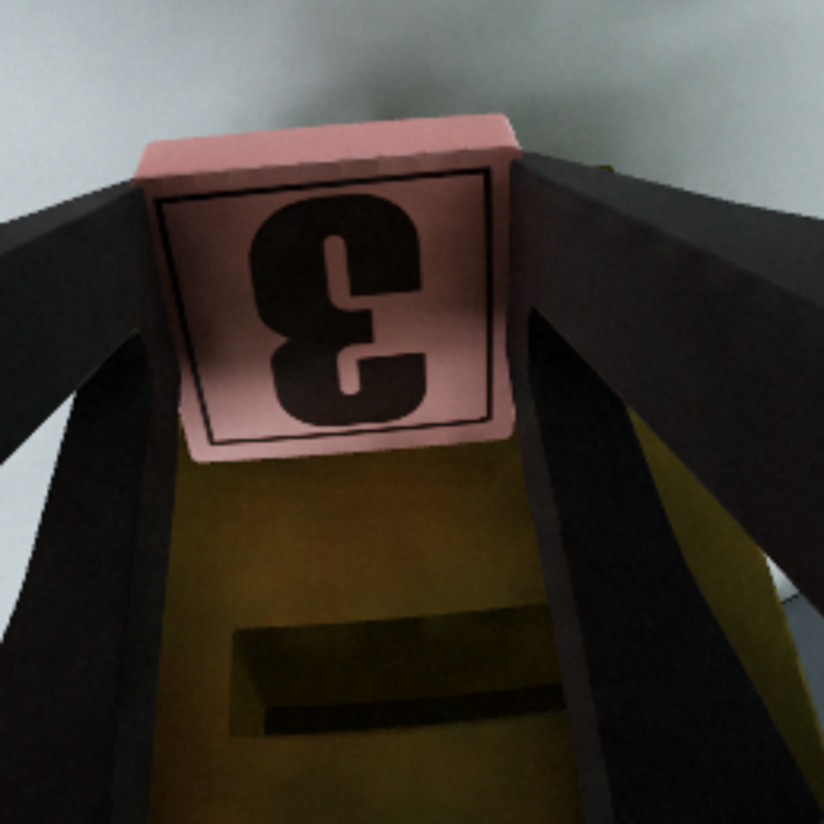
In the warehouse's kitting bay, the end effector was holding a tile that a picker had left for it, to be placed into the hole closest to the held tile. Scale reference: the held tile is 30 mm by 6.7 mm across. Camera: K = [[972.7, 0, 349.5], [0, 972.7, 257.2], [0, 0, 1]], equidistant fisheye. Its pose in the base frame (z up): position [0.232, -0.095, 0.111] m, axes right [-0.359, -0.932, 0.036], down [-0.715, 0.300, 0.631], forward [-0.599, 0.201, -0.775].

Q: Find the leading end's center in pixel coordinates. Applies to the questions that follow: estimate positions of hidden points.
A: (351, 428)

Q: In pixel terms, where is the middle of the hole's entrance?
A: (424, 669)

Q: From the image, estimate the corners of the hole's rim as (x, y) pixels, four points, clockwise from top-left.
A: (232, 628), (606, 594), (629, 701), (228, 737)

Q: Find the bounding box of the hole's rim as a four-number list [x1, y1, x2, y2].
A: [228, 594, 629, 737]

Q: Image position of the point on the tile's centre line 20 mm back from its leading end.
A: (334, 251)

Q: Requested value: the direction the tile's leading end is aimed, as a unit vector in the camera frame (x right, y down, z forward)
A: [0.07, 0.84, 0.54]

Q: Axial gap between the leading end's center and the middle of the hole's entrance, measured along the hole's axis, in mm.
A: 8.0 mm

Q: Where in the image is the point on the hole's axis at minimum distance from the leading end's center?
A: (421, 626)

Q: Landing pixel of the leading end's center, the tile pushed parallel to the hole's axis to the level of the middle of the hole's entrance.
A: (358, 479)

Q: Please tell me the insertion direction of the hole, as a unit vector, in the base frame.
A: [-0.96, 0.27, 0.00]

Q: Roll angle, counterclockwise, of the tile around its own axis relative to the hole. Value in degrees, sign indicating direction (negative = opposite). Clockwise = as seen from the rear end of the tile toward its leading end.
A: +1

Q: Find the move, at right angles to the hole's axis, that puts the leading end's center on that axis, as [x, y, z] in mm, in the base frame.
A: [-1.3, -4.7, 21.9]

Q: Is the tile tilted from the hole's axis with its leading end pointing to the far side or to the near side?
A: near side

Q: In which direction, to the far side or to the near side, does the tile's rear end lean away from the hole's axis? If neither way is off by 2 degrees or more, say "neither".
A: far side

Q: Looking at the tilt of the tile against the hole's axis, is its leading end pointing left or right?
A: left

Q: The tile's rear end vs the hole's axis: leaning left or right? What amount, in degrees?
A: 2 degrees right

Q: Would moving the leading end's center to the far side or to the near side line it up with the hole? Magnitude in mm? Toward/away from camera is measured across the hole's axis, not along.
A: 22.1 mm to the near side
